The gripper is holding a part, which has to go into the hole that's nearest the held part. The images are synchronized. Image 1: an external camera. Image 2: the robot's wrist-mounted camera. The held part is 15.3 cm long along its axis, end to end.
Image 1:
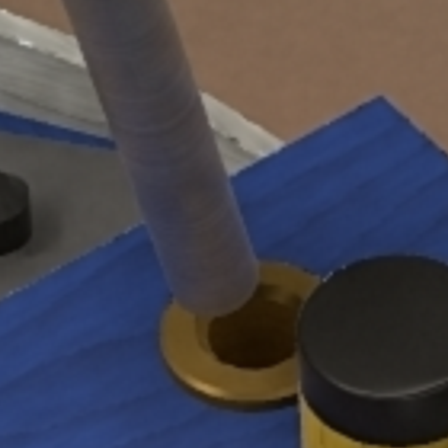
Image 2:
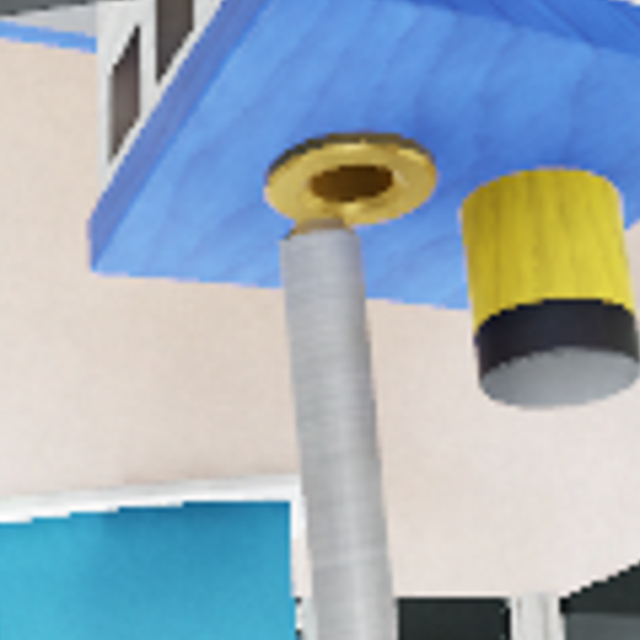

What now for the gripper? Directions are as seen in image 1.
Swing the part's back end 8° right and 14° away from the camera, pivoting on its leading end. Shift the part 3.0 mm right and 1.8 mm towards the camera. Then guide it straight in.
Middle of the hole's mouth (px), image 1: [254, 326]
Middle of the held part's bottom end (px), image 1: [217, 287]
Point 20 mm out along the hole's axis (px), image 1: [243, 166]
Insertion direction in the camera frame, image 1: [0.04, 0.65, 0.76]
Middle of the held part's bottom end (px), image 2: [318, 223]
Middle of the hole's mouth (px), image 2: [352, 190]
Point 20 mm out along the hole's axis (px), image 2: [367, 369]
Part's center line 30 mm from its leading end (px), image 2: [345, 518]
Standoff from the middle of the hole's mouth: 3.4 mm
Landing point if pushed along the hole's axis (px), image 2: [316, 193]
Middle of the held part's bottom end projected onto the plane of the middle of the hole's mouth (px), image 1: [219, 313]
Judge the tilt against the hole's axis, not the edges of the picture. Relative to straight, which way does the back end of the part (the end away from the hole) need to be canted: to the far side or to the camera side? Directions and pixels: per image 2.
Camera side
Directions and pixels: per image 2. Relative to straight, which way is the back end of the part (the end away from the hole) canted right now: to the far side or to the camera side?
Far side
